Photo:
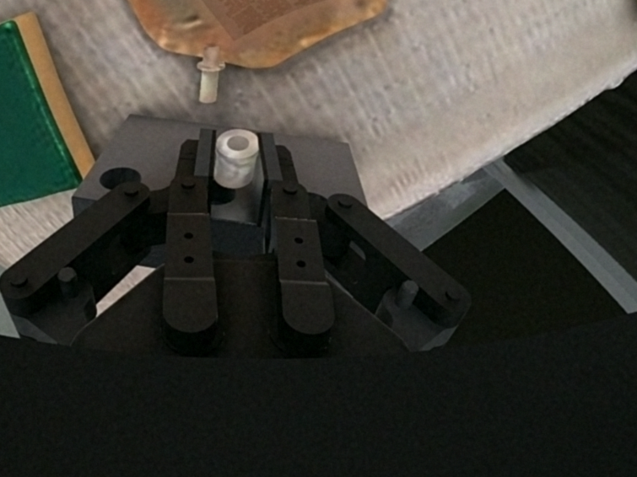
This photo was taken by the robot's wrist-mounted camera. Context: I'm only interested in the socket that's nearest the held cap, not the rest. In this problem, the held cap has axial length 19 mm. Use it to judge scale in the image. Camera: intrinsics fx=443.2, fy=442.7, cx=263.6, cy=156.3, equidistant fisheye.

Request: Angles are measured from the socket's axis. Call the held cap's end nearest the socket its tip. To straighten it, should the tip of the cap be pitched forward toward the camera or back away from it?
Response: The tip should be pitched forward toward the camera.
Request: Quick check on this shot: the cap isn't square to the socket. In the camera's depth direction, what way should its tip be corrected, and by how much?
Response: Toward the camera, 11°
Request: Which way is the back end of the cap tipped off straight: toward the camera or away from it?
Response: The back end is tipped toward the camera.
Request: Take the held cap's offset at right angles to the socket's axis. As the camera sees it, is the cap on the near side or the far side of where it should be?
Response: the far side
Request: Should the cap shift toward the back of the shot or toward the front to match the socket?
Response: Toward the front
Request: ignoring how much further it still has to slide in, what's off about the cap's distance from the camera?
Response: it's too far
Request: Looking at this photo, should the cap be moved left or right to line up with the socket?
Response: It should be moved left.
